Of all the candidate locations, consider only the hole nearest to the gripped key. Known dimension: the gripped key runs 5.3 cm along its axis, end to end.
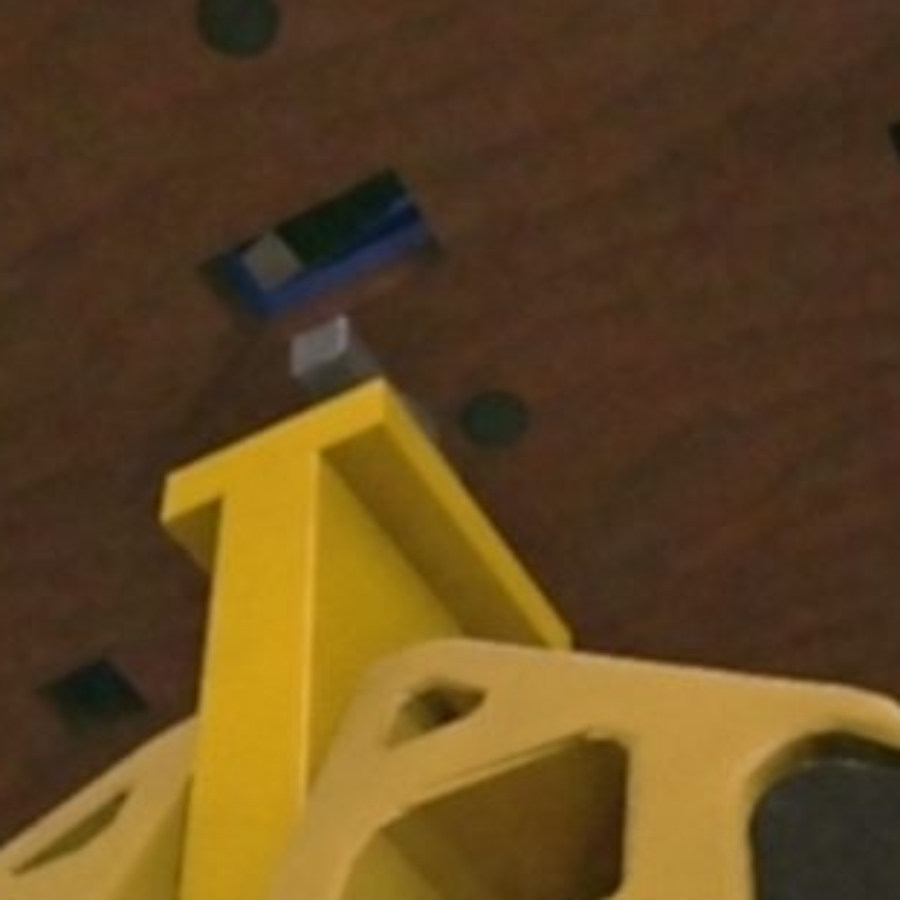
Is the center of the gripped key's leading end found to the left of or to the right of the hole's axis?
right
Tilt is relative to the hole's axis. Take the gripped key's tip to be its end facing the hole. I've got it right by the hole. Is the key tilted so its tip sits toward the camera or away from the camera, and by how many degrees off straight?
Tip toward the camera, 5°
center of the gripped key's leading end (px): [379, 408]
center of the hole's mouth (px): [322, 263]
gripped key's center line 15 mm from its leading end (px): [380, 561]
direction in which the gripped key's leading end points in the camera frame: [-0.12, -0.60, 0.79]
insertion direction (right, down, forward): [-0.12, -0.53, 0.84]
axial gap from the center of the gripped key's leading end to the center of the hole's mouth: 21.9 mm
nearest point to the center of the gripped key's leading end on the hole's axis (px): [310, 413]
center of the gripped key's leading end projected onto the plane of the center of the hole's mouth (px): [380, 260]
